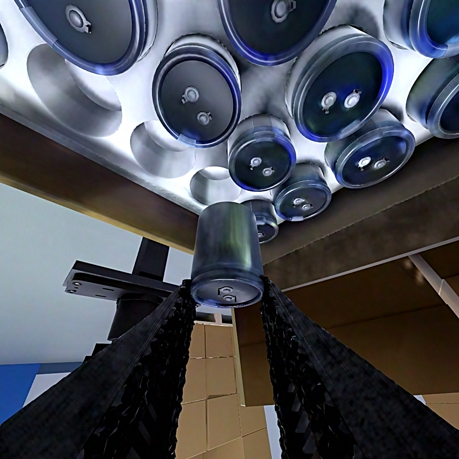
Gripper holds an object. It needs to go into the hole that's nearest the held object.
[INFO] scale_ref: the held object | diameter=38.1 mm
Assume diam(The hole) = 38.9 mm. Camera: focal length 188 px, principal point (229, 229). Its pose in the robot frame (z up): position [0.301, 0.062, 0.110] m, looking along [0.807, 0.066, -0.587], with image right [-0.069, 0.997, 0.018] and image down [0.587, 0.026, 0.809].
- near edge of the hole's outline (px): (215, 166)
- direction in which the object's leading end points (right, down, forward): [-0.01, -0.76, 0.65]

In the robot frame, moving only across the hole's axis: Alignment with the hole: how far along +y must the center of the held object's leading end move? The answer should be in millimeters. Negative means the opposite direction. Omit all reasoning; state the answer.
-8.5
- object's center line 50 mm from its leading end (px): (227, 296)
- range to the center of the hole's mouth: 14.8 cm
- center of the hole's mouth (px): (215, 188)
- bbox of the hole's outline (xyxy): [189, 167, 241, 206]

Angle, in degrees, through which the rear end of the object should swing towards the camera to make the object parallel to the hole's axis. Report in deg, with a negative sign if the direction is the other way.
-4.8

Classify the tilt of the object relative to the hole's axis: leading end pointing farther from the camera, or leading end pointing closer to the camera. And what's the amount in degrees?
farther, 4.8°

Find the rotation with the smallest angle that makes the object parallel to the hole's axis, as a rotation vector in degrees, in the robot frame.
[-1, 5, 0]
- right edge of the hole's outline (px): (241, 189)

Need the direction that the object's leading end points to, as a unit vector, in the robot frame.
[0.08, 0.01, -1.00]
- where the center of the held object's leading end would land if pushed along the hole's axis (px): (226, 189)
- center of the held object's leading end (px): (227, 222)
